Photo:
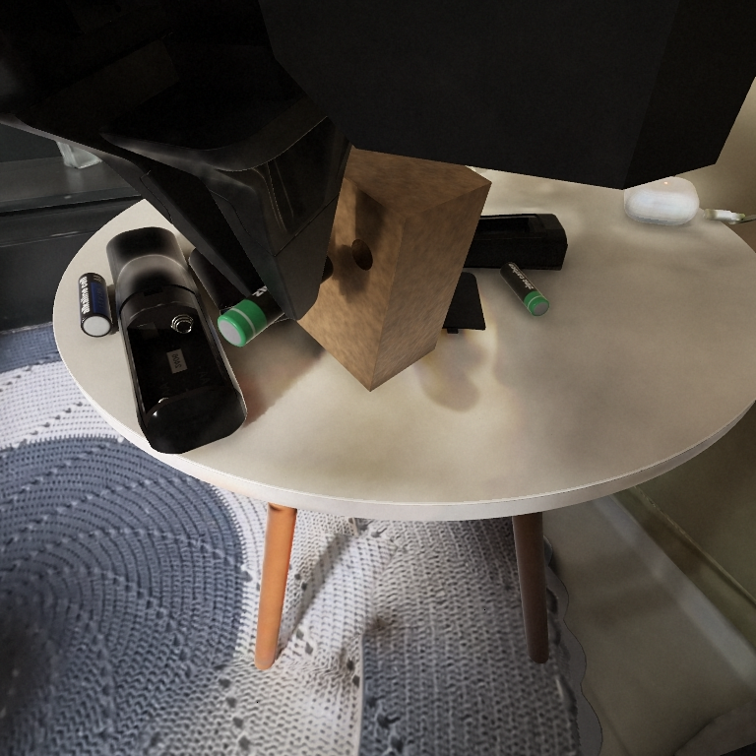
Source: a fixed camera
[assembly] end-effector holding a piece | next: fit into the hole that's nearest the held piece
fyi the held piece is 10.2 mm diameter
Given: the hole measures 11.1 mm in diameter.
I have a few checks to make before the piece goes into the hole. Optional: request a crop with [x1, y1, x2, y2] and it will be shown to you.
[210, 180, 390, 360]
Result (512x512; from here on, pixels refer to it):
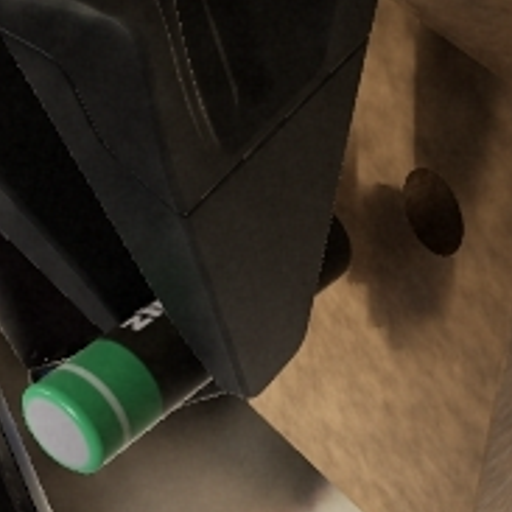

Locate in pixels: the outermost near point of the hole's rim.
(457, 202)

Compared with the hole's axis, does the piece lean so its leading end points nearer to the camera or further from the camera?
Further

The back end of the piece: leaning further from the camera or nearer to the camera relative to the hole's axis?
Nearer

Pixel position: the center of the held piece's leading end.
(325, 233)

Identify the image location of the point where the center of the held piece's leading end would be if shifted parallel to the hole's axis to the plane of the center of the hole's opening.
(407, 197)

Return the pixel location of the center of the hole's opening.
(432, 212)

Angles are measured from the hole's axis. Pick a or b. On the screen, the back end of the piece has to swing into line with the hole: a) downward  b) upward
b

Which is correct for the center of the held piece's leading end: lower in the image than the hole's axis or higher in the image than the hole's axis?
Higher

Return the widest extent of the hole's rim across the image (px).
93

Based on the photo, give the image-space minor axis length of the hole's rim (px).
52

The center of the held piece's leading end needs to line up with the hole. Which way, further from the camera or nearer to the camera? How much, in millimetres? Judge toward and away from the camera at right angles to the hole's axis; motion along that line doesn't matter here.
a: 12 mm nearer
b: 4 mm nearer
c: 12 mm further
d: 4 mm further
b

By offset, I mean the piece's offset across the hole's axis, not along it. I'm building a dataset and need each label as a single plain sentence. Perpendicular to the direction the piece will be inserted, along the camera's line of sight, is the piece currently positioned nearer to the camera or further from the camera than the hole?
It is positioned further from the camera.

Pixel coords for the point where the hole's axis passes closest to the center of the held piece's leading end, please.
(350, 249)

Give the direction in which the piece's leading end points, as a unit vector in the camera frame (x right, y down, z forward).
[0.53, -0.60, 0.60]

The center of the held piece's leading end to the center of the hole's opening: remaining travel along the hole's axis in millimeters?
13 mm
